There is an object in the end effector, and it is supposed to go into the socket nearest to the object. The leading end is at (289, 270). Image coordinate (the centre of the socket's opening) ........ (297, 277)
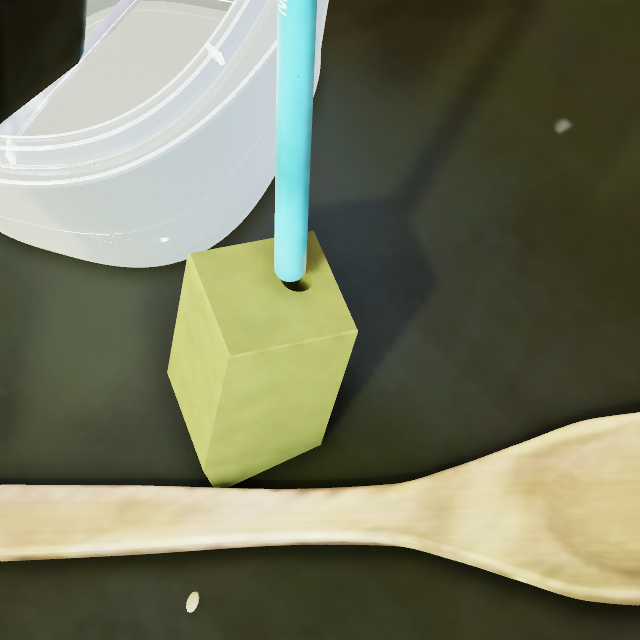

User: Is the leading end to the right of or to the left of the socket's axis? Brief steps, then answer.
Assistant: Leading end at (289, 270), socket at (297, 277)
Gap along the axis ≈ 3.8 mm
Pushed straight in, it lands at (287, 280)
Its miss has a component of 8.8 px to the left
Scale that way ≈ 4.36 px/mm
Offset = 8.8 / 4.36 = 2.0 mm
Final answer: Left

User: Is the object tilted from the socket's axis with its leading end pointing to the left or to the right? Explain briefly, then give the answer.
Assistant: Leading end at (289, 270)
50 mm back along its center line: (293, 134)
If it were straight, that would be at (328, 122)
The difference has a component of 30.3 px to the left
At about 4.95 px/mm, that's 30.3 / 4.95 = 6.1 mm
Its tail end leans asin(6.1 / 50) = 7° that way, so its leading end points to the right
Final answer: Right

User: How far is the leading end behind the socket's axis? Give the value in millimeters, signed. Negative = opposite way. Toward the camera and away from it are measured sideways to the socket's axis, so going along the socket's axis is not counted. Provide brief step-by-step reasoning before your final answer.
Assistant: Leading end at (289, 270), socket at (297, 277)
Gap along the axis ≈ 3.8 mm
Pushed straight in, it lands at (287, 280)
Its miss has a component of 4.8 px toward the viewer
Scale that way ≈ 3.44 px/mm
Offset = 4.8 / 3.44 = 1.4 mm
Final answer: -1.4

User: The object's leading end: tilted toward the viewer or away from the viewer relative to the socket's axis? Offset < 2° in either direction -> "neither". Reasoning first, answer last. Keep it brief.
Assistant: If it were straight, the object would be seen about 38° from end-on
It's seen about 33° from end-on
Its tail end leans 38 - 33 = 5° toward the viewer, so its leading end points away from the viewer
Final answer: Away
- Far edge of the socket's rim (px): (300, 265)
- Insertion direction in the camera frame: [-0.17, 0.58, 0.80]
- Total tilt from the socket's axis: 9°
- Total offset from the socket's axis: 2.5 mm
